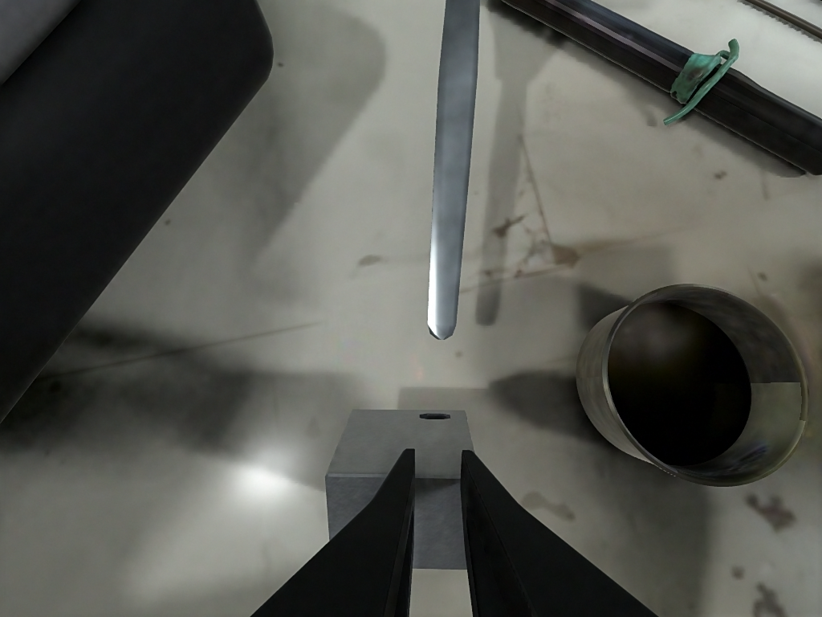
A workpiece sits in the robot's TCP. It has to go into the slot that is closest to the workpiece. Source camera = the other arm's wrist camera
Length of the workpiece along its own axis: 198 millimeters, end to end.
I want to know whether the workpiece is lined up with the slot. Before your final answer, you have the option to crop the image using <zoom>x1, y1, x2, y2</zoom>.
<zoom>310, 230, 600, 520</zoom>
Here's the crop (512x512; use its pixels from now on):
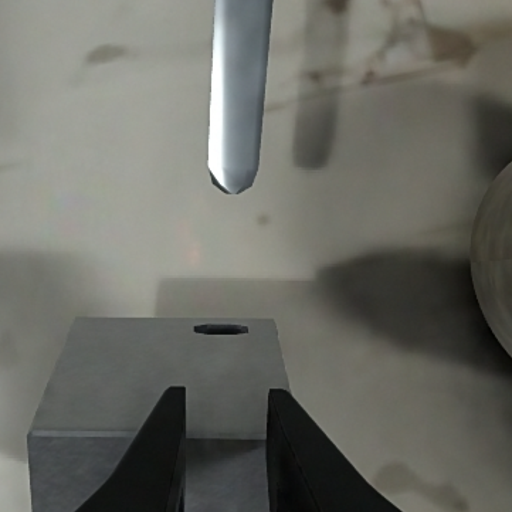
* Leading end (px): (231, 193)
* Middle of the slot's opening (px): (220, 329)
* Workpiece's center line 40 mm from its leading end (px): (242, 14)
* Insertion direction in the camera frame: [0.01, 0.98, 0.22]
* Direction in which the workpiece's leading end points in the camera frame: [-0.06, 1.00, 0.00]
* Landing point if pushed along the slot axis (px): (230, 326)
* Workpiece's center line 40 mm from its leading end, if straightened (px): (233, 10)
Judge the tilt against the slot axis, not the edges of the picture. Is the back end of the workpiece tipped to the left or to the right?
right
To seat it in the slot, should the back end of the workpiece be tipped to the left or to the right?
left
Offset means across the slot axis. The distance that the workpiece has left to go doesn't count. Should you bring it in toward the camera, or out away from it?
In toward the camera
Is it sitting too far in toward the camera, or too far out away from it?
Too far out away from it
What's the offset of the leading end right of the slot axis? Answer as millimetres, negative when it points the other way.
2.2
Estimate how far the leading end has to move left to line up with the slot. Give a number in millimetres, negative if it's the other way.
2.2
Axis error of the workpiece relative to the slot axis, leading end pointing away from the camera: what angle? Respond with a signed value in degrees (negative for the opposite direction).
-13
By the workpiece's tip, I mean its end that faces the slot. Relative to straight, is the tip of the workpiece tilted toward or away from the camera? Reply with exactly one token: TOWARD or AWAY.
TOWARD
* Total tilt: 13°
